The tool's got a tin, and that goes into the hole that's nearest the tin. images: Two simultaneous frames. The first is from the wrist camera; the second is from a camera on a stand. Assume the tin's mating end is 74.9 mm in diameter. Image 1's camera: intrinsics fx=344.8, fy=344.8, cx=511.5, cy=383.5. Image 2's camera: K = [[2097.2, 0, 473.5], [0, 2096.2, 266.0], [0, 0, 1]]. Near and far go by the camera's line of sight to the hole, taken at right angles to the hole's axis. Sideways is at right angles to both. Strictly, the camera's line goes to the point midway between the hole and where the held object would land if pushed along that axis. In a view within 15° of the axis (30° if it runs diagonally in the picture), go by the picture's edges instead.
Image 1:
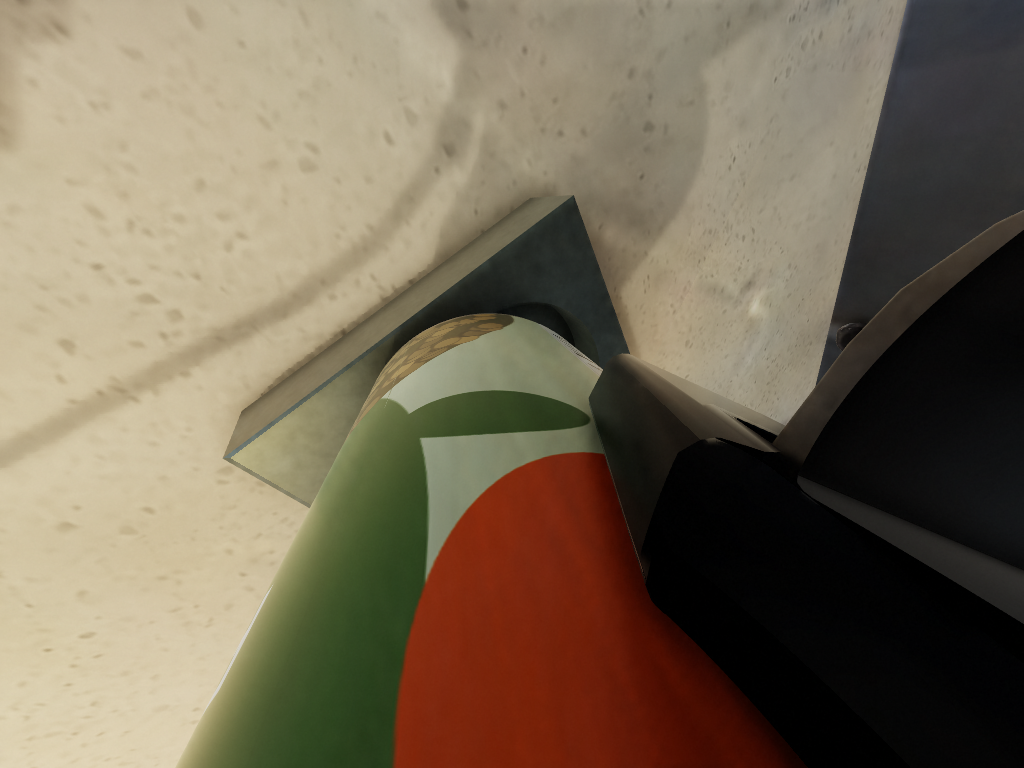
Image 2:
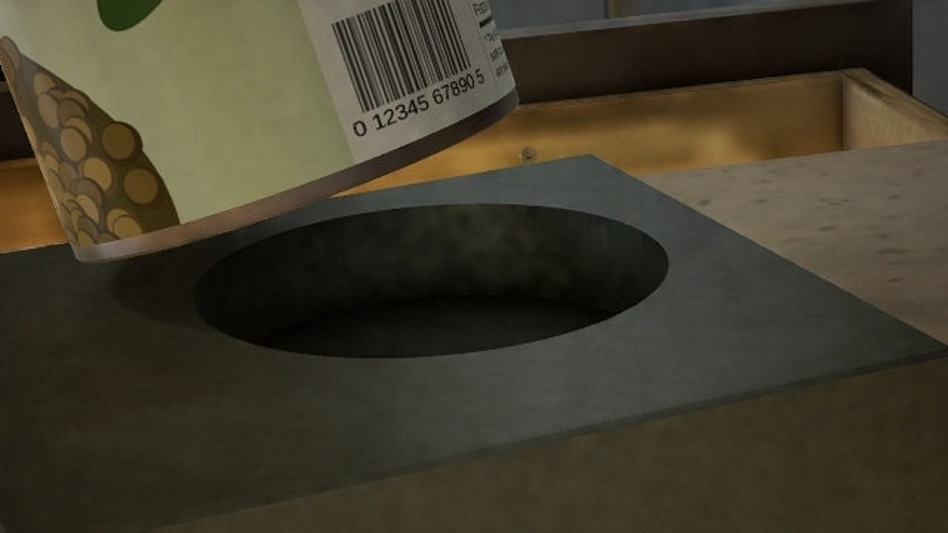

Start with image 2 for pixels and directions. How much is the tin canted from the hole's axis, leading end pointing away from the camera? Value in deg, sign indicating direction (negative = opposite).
-9
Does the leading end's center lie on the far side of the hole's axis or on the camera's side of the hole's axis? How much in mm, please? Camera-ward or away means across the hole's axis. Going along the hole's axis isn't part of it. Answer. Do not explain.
Far side, 7.3 mm
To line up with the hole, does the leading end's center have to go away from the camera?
No
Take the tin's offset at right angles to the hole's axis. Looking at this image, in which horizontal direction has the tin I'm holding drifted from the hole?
To the left.
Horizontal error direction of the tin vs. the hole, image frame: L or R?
L
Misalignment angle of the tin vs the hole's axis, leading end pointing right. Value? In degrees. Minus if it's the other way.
+15
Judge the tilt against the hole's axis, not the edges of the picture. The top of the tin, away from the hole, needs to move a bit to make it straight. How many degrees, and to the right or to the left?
15° to the right
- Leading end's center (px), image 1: (488, 426)
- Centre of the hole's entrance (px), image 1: (522, 399)
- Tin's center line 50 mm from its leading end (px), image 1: (516, 548)
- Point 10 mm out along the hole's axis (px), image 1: (534, 411)
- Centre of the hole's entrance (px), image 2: (430, 272)
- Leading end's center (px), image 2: (299, 178)
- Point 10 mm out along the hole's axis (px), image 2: (425, 212)
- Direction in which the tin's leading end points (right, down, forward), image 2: [0.32, 0.93, 0.17]
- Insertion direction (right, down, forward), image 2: [0.07, 0.95, 0.31]
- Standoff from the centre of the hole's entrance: 15.3 mm
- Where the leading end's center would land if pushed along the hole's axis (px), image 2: (308, 269)
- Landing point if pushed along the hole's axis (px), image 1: (472, 405)
